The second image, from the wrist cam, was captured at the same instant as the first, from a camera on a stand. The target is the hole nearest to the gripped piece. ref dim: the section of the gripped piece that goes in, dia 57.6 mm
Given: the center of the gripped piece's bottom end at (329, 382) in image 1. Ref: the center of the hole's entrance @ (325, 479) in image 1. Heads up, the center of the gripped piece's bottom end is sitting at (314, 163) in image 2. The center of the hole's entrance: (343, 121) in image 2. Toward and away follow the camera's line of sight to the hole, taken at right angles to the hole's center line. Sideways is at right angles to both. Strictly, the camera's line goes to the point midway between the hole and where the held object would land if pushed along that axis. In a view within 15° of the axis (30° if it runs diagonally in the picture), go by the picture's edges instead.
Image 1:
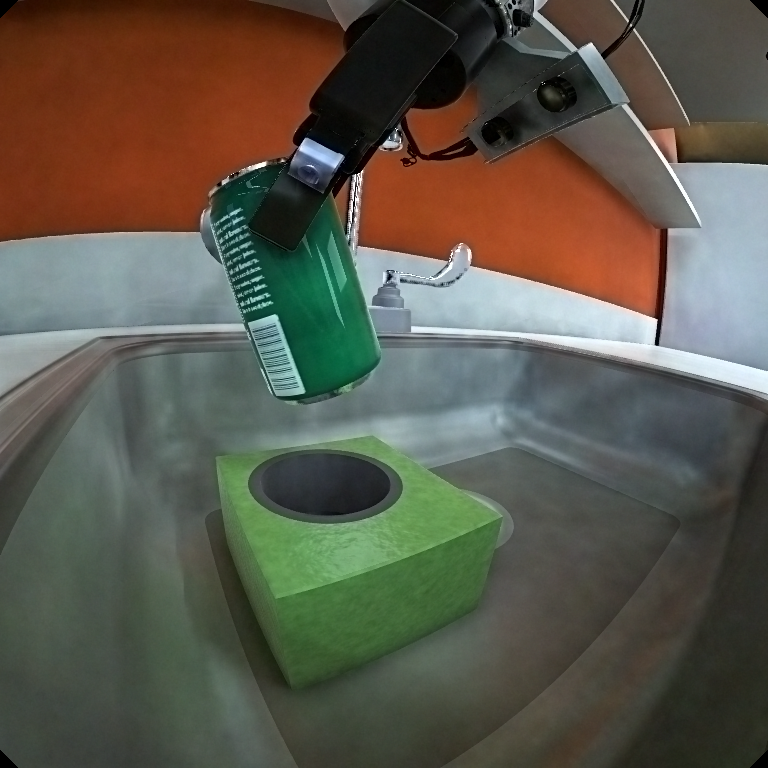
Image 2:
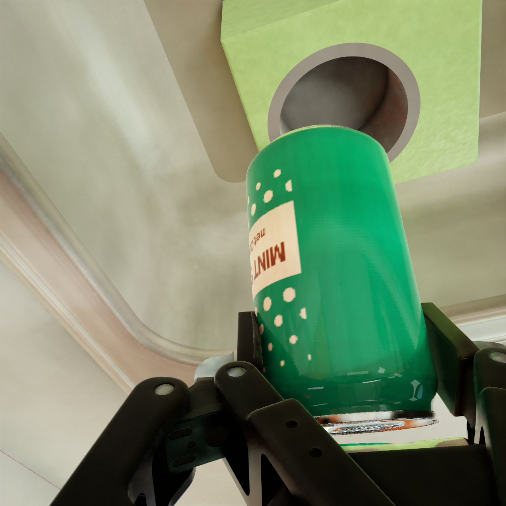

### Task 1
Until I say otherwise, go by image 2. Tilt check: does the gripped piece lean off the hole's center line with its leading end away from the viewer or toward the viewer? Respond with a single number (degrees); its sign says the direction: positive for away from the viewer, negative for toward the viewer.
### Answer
-21
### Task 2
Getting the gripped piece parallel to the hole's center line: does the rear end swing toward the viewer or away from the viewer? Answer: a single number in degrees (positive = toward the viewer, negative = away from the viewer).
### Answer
21
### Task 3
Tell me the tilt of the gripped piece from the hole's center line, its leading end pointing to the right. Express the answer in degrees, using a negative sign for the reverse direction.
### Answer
6
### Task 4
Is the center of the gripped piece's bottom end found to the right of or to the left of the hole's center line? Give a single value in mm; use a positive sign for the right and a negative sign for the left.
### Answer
-17
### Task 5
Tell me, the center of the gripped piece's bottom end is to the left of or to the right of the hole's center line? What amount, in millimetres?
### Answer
Left, 17 mm
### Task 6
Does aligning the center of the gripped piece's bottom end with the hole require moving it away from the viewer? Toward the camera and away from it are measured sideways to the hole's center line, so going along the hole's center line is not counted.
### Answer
Yes
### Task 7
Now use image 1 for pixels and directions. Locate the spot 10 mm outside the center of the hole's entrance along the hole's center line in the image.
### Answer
(325, 460)
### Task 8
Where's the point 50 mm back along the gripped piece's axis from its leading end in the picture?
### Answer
(295, 285)
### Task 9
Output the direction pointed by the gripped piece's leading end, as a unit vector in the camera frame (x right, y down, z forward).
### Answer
[0.28, 0.90, 0.34]
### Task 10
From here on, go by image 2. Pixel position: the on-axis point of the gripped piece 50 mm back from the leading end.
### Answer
(330, 275)
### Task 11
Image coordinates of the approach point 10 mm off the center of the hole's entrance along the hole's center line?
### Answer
(346, 131)
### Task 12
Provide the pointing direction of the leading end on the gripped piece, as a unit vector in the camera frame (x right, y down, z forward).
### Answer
[-0.06, -0.90, 0.42]
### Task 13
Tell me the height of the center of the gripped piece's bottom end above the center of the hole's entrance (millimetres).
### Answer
43 mm
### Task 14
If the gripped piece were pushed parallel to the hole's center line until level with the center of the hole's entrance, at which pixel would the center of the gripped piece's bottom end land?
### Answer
(302, 115)
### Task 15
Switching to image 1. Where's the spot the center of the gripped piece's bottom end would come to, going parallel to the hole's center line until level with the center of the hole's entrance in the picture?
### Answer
(327, 461)
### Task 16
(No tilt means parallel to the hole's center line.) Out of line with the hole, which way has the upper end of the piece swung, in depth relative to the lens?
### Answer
Toward the lens
